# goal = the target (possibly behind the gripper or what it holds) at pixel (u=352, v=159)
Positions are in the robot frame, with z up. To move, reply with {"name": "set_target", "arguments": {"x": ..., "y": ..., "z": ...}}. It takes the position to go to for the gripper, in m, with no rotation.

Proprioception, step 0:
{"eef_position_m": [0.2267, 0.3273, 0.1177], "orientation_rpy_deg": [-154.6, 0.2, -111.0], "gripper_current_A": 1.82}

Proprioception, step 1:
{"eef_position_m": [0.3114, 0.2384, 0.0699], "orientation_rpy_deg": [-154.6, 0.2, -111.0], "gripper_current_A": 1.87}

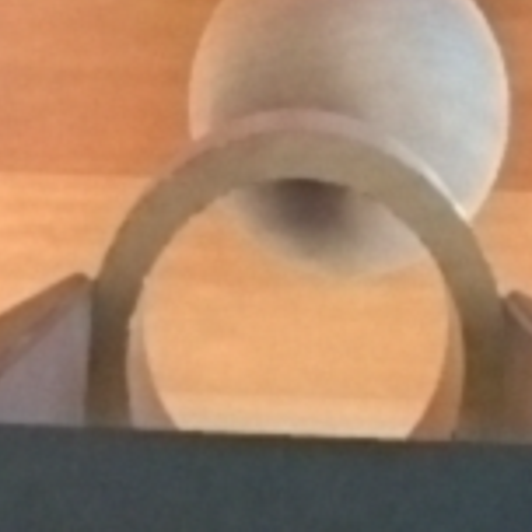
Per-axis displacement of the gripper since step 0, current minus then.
[0.0847, -0.0889, -0.0478]
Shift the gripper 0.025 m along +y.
{"name": "set_target", "arguments": {"x": 0.3114, "y": 0.2634, "z": 0.0699}}
